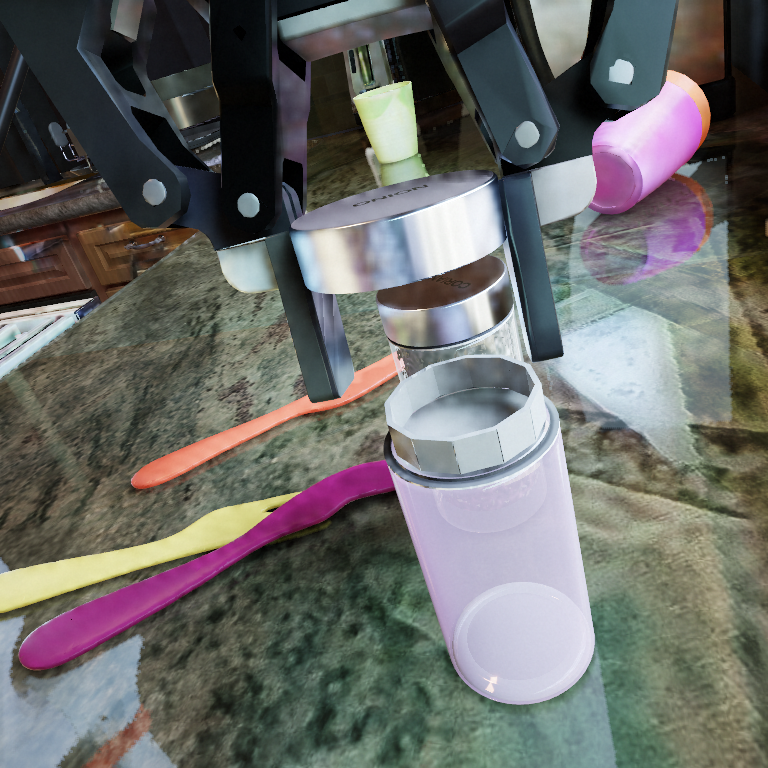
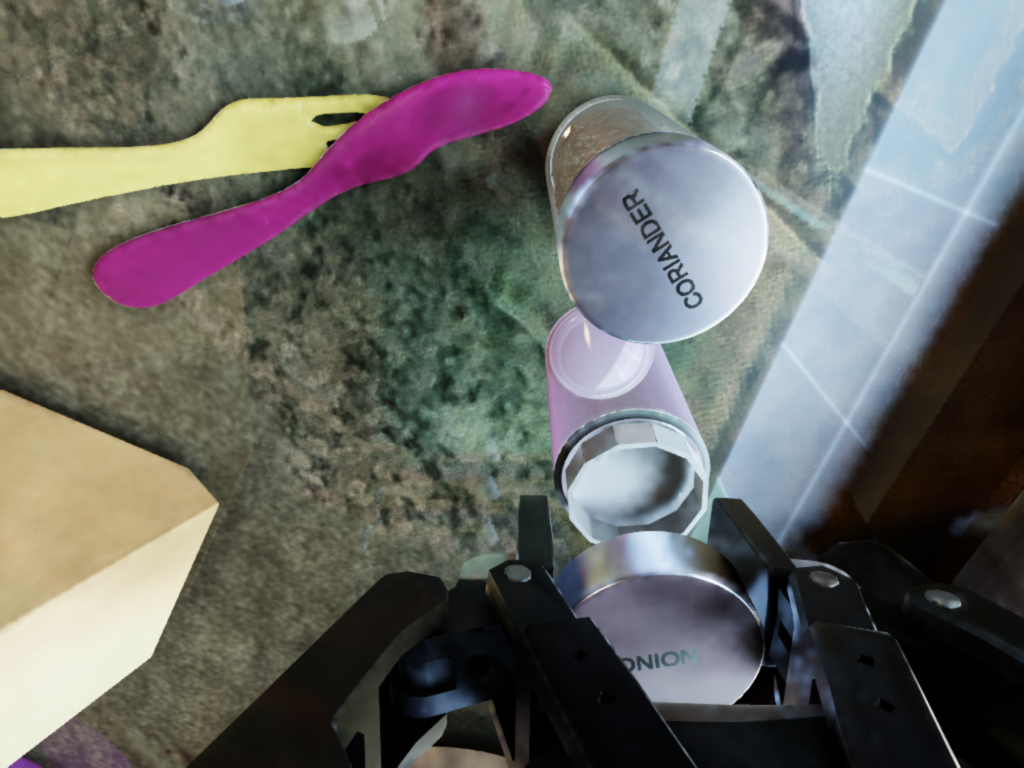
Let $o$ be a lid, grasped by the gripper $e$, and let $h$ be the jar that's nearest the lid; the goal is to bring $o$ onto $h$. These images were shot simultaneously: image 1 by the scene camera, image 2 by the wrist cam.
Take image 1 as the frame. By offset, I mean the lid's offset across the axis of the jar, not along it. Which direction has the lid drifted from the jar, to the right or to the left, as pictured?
It has drifted to the left.
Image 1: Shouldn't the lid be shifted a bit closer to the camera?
No
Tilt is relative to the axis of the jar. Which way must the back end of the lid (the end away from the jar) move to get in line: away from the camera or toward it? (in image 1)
Toward it
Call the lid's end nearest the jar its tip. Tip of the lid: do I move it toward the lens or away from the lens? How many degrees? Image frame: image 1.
Away from the lens, 5.5°
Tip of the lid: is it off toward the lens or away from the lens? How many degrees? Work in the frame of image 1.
Toward the lens, 5.5°
